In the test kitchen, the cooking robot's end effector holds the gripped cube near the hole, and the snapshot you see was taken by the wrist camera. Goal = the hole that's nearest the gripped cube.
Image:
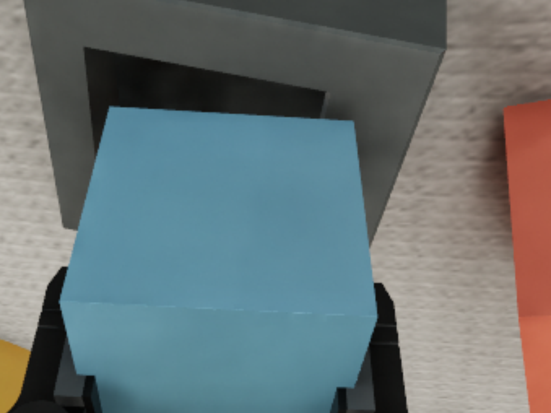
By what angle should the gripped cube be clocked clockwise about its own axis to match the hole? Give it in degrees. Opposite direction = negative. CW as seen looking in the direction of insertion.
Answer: 3
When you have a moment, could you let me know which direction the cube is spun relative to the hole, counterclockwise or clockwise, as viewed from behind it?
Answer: Counterclockwise
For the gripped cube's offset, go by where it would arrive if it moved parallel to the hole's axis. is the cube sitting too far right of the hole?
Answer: yes
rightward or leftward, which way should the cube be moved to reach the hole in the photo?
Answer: leftward
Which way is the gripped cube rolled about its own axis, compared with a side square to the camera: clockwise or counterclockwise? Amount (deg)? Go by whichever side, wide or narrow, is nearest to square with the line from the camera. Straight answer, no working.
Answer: 0 degrees
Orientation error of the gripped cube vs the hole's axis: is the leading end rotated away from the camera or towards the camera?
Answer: away
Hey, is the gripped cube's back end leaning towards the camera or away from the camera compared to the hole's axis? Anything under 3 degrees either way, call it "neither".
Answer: towards
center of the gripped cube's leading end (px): (227, 201)
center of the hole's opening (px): (200, 159)
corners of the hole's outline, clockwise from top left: (83, 45), (330, 92), (292, 248), (100, 211)
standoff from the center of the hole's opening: 12.2 mm
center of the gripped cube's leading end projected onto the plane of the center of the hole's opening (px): (236, 164)
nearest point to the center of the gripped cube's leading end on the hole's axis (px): (190, 196)
